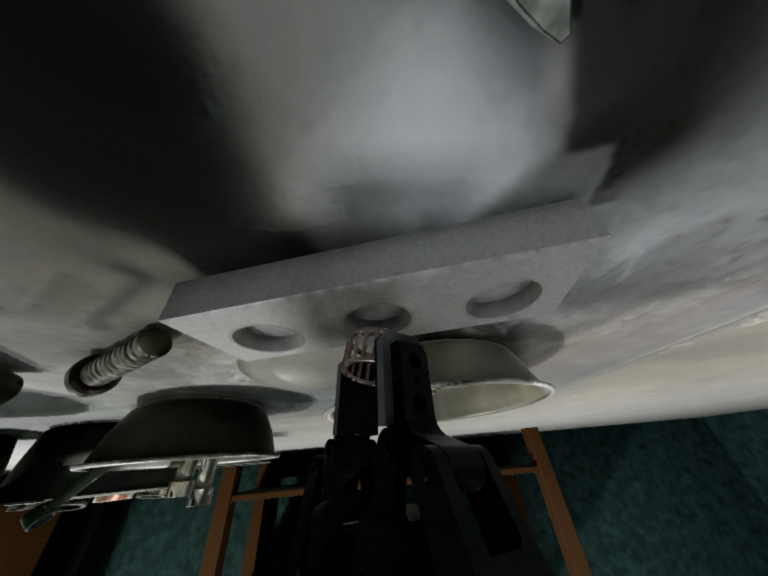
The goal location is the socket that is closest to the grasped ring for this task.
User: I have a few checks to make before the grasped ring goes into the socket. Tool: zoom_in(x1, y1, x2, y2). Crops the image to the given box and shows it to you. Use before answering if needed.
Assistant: zoom_in(300, 280, 440, 420)
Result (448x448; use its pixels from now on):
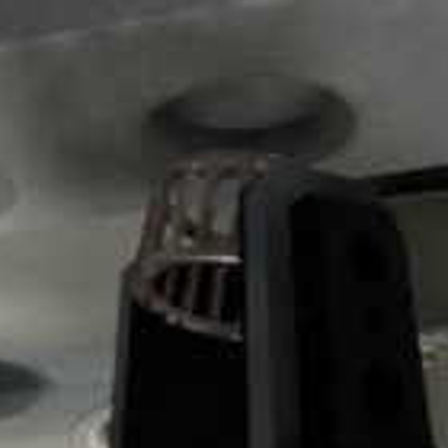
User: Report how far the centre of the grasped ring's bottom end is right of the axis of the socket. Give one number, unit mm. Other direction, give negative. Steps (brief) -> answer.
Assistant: Leading end at (251, 201), socket at (249, 133)
Gap along the axis ≈ 11.6 mm
Pushed straight in, it lands at (247, 139)
Its miss has a component of 3.0 px left
Scale that way ≈ 5.67 px/mm
Offset = 3.0 / 5.67 = 0.5 mm
Final answer: -0.5
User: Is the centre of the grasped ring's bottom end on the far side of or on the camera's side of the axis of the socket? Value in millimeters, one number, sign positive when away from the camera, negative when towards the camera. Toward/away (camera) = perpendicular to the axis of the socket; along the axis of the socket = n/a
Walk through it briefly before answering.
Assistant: Leading end at (251, 201), socket at (249, 133)
Gap along the axis ≈ 11.6 mm
Pushed straight in, it lands at (247, 139)
Its miss has a component of 5.2 px away from the camera
Scale that way ≈ 2.56 px/mm
Offset = 5.2 / 2.56 = 2.0 mm
Final answer: 2.0
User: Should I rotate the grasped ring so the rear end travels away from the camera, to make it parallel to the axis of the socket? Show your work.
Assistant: Leading end at (251, 201)
10 mm back along its center line: (243, 257)
If it were straight, that would be at (255, 259)
The difference has a component of 2.1 px towards the camera
At about 2.02 px/mm, that's 2.1 / 2.02 = 1.0 mm
Its rear end leans asin(1.0 / 10) = 6° that way, so its leading end points away from the camera
Final answer: yes
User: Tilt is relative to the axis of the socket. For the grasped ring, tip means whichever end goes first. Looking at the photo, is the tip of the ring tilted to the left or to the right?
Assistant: To the right.
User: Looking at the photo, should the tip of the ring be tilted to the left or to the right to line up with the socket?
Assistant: To the left.
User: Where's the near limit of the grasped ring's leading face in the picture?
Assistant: (249, 149)
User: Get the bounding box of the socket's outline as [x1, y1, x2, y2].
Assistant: [140, 78, 357, 178]
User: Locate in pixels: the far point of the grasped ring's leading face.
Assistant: (252, 244)
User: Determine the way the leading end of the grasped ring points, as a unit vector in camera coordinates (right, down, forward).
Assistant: [0.12, -0.76, 0.64]
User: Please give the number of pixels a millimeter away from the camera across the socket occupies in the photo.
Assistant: 2.6
